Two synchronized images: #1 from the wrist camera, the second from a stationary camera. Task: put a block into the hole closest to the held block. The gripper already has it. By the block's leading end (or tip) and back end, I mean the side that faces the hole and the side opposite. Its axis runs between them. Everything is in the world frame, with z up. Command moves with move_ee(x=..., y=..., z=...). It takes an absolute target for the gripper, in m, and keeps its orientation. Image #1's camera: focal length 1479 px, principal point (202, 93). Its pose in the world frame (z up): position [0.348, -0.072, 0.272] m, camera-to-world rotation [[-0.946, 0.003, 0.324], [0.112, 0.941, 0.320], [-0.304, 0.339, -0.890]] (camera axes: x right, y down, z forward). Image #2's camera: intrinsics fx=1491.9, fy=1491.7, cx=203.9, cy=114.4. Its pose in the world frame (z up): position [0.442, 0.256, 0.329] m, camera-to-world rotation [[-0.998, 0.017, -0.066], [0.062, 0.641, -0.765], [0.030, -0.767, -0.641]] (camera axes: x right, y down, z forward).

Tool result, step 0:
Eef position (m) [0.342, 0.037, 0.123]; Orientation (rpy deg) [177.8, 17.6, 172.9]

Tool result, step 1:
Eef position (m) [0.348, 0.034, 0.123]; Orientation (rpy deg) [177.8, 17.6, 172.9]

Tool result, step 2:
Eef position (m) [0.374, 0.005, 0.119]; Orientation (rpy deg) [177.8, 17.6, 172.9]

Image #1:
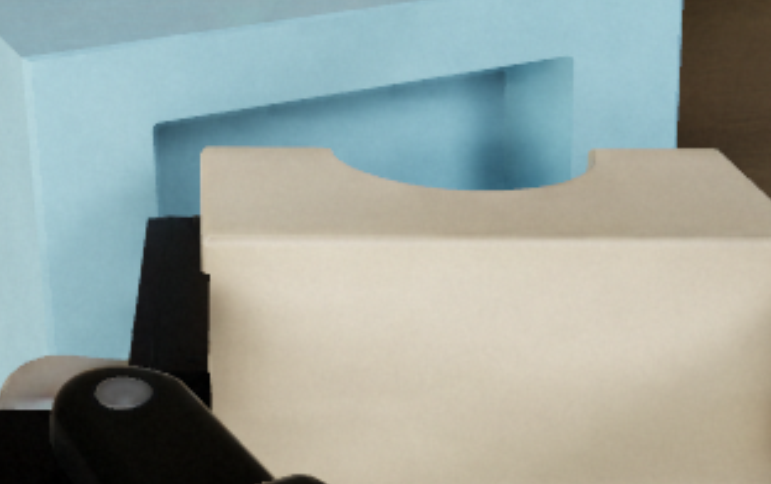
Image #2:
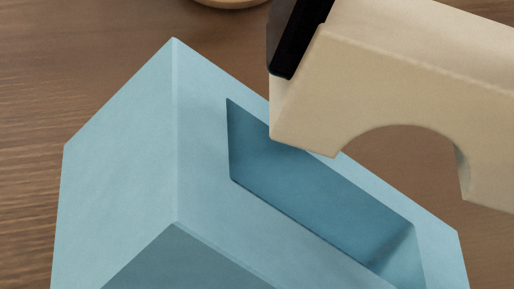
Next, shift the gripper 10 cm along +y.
move_ee(x=0.374, y=0.105, z=0.119)
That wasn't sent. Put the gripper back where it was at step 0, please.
move_ee(x=0.342, y=0.037, z=0.123)
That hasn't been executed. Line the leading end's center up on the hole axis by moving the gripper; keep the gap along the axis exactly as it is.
move_ee(x=0.373, y=0.005, z=0.118)
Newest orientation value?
[177.8, 17.6, 172.9]
